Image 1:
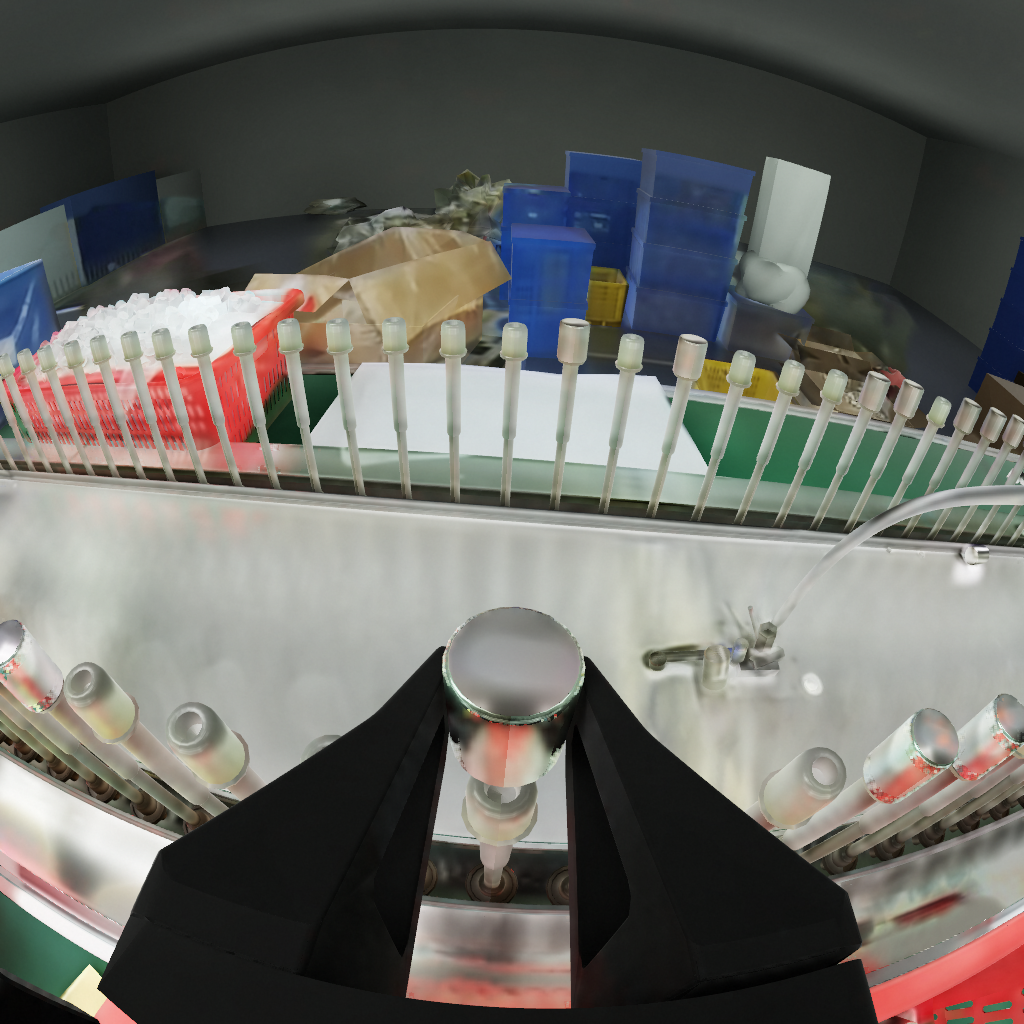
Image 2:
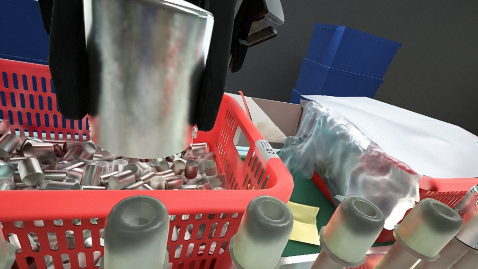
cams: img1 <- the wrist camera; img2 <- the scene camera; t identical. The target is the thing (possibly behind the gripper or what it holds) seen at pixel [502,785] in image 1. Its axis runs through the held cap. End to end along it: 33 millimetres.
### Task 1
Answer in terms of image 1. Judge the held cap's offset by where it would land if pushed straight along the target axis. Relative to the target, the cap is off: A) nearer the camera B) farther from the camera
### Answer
B
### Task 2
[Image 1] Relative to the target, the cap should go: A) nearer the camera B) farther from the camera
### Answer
A
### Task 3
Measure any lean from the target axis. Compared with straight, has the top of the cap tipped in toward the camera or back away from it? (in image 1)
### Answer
It has tipped 2 degrees back away from the camera.
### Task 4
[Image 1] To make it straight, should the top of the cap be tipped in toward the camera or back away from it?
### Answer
It should be tipped 2 degrees in toward the camera.
